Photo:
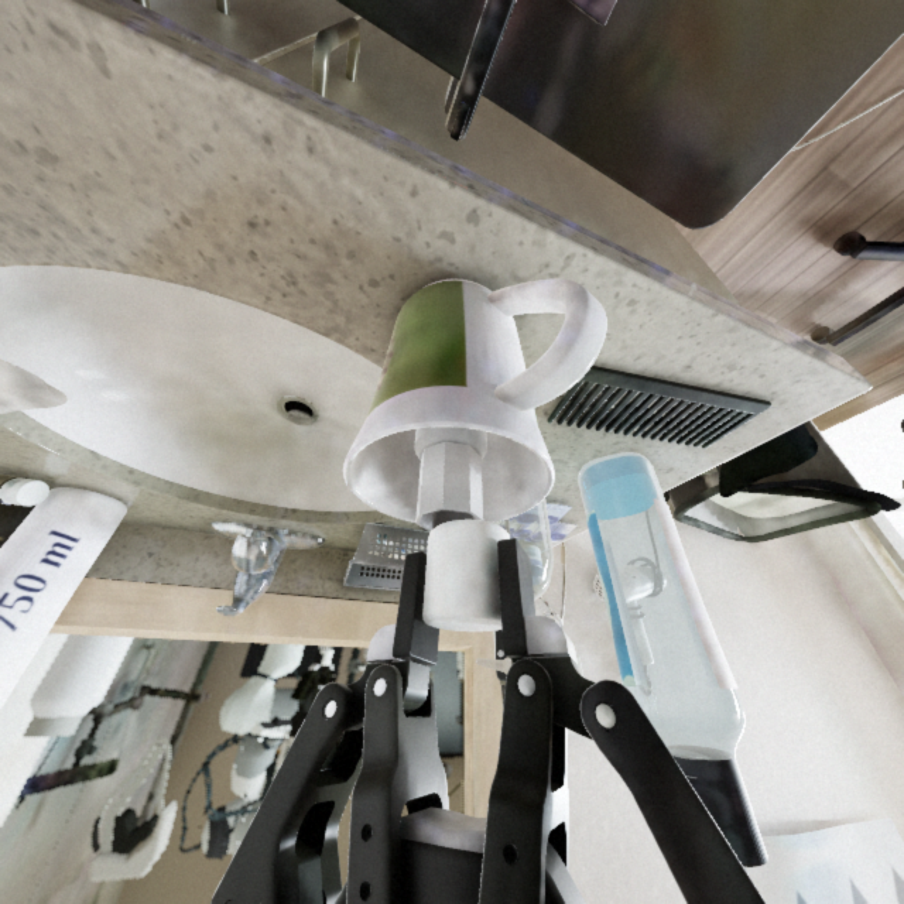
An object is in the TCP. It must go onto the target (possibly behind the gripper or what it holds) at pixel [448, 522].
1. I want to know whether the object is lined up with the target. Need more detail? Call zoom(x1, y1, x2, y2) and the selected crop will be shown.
zoom(360, 490, 560, 690)
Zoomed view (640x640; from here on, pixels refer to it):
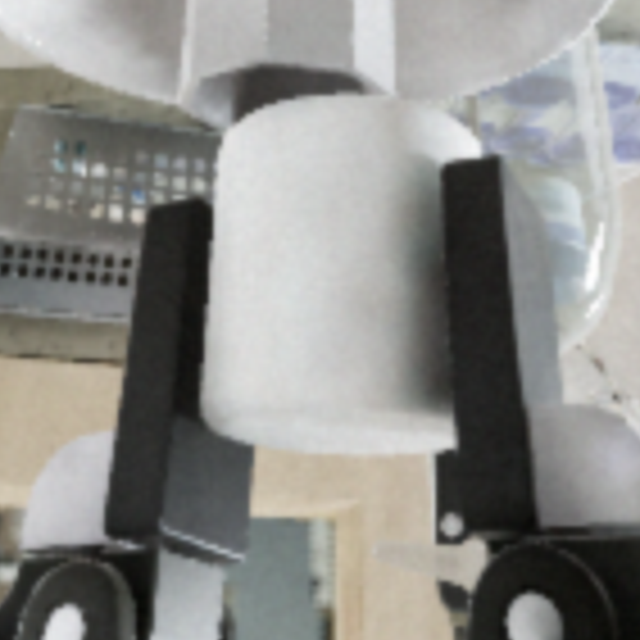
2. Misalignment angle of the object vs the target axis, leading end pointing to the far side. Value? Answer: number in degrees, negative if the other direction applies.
+3
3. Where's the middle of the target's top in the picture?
(285,102)
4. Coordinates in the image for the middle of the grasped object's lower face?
(350,145)
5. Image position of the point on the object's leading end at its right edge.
(479,149)
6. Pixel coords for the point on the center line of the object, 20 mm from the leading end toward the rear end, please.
(349,302)
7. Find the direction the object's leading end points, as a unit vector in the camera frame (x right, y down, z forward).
[0.04, -0.80, 0.60]
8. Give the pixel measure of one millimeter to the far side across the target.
3.0
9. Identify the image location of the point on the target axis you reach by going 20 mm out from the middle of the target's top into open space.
(281,259)
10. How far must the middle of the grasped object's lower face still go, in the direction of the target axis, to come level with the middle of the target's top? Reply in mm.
4 mm
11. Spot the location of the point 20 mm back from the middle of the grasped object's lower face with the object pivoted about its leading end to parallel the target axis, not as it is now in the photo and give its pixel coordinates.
(351,304)
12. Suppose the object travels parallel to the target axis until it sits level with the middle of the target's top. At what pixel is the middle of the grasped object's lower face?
(349,115)
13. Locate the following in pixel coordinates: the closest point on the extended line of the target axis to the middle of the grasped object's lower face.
(284,133)
